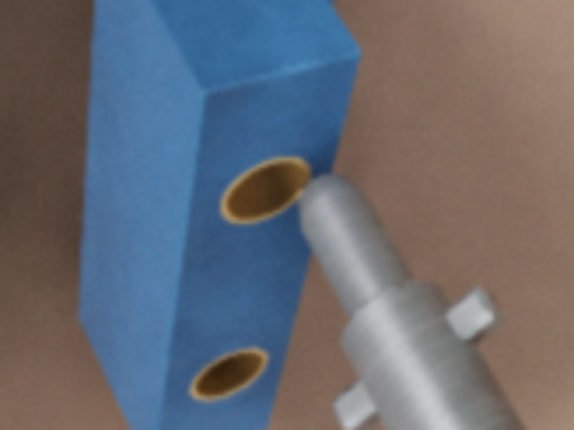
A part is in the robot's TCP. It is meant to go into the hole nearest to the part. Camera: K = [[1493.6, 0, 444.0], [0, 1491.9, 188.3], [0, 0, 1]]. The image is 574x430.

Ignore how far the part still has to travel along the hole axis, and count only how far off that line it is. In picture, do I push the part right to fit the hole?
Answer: No

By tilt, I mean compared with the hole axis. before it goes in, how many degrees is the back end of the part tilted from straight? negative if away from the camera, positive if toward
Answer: +2°
